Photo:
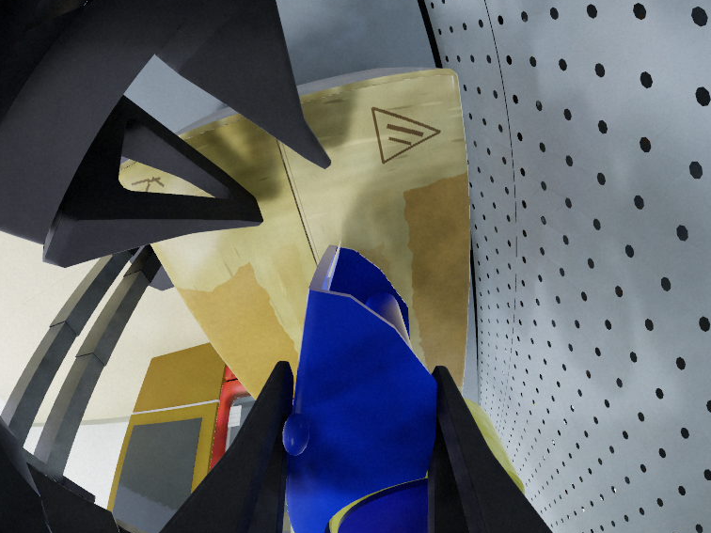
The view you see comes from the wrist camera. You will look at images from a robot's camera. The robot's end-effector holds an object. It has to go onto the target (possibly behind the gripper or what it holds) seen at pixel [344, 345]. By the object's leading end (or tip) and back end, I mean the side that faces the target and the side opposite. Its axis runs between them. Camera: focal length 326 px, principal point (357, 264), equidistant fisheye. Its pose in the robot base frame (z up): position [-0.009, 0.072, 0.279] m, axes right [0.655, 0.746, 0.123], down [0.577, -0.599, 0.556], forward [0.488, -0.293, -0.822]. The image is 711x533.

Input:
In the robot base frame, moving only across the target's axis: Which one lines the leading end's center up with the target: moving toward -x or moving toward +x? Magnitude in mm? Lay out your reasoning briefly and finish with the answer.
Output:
Move to the right ≈ 0.0 mm, along [0.62, 0.79, 0.00]
Move further from the camera ≈ -1.8 mm, along [0.79, -0.62, 0.00]
x: 0.0 × 0.62 + -1.8 × 0.79 = -1.4 mm
Final answer: -x, 1.4 mm
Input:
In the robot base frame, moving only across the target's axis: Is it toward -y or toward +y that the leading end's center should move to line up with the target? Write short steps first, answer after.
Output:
Move to the right ≈ 0.0 mm, along [0.62, 0.79, 0.00]
Move further from the camera ≈ -1.8 mm, along [0.79, -0.62, 0.00]
y: 0.0 × 0.79 + -1.8 × -0.62 = 1.1 mm
Final answer: +y
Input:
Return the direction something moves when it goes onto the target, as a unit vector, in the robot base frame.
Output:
[0.00, 0.00, -1.00]
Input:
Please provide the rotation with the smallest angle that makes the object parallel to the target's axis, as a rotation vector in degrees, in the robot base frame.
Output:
[8, 20, 0]
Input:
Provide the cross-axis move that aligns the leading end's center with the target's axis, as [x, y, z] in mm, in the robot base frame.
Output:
[-1.5, 1.1, 0.0]
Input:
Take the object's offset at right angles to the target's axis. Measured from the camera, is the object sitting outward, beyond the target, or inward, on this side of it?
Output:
Outward
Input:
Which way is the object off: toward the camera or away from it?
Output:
Away from the camera, 1.8 mm.
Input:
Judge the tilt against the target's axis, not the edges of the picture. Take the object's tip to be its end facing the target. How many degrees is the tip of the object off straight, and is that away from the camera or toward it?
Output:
21°, away from the camera
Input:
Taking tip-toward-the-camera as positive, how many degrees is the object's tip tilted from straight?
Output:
-21 degrees
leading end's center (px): (352, 402)
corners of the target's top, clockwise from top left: (113, 172), (460, 74), (460, 415), (296, 450)
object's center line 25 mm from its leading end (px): (351, 437)
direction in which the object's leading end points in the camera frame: [0.00, -0.24, 0.97]
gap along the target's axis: 36.7 mm
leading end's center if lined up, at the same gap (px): (351, 400)
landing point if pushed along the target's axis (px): (344, 347)
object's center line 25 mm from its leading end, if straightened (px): (358, 447)
